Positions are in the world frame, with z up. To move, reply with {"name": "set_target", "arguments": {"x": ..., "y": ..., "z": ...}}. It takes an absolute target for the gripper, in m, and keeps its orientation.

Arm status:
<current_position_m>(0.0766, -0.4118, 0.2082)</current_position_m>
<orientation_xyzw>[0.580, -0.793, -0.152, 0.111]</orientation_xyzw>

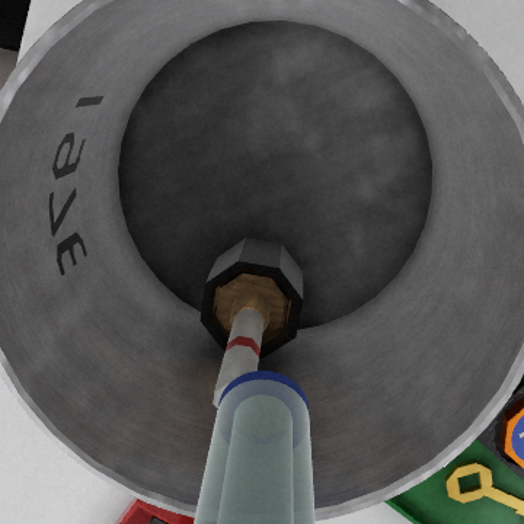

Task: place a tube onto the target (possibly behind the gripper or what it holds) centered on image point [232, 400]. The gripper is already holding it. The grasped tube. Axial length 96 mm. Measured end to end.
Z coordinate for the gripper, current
0.2082 m
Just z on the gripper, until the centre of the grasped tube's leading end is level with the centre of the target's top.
{"name": "set_target", "arguments": {"x": 0.0766, "y": -0.4118, "z": 0.2070}}
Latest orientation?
[0.580, -0.793, -0.152, 0.111]
